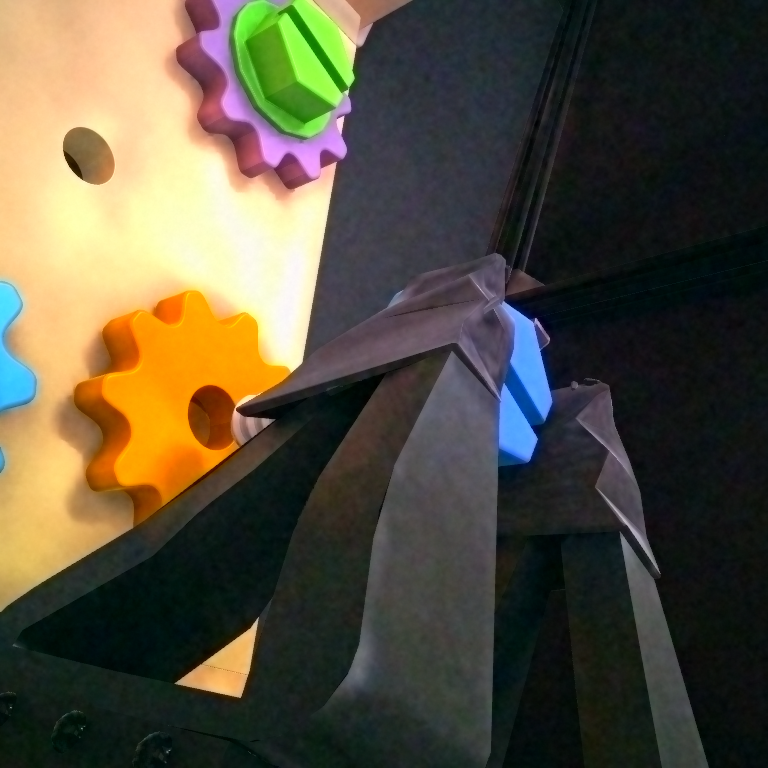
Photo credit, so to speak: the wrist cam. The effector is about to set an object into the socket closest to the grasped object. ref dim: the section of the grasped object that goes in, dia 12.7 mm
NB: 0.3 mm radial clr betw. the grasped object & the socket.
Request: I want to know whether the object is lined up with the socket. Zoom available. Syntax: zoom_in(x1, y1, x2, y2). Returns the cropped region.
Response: zoom_in(150, 340, 310, 500)
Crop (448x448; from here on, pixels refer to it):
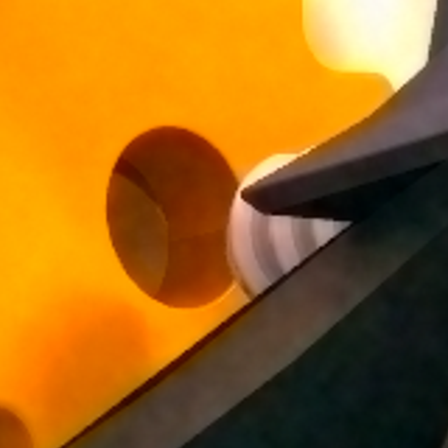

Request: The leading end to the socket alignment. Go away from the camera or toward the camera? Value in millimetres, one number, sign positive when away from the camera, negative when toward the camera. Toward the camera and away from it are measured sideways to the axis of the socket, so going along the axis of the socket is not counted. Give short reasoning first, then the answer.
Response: Leading end at (276, 232), socket at (179, 217)
Gap along the axis ≈ 12.2 mm
Pushed straight in, it lands at (160, 257)
Its miss has a component of 27.8 px toward the camera
Scale that way ≈ 10.35 px/mm
Offset = 27.8 / 10.35 = 2.7 mm
=> 2.7

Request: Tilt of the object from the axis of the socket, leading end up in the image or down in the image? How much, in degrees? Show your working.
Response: Leading end at (276, 232)
10 mm back along its center line: (376, 212)
If it were straight, that would be at (379, 210)
The difference has a component of 2.2 px down in the image
At about 14.85 px/mm, that's 2.2 / 14.85 = 0.1 mm
Its tail end leans asin(0.1 / 10) = 1° that way, so its leading end points up in the image
=> up, 1 degree

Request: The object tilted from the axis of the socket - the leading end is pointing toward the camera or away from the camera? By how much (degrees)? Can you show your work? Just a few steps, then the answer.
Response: If it were straight, the object would be seen about 44° from end-on
It's seen about 43° from end-on
Its tail end leans 44 - 43 = 1° toward the camera, so its leading end points away from the camera
=> away, 1 degree

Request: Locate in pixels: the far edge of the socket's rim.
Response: (245, 202)

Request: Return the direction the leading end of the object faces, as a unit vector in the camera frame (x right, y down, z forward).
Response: [-0.77, 0.16, 0.62]
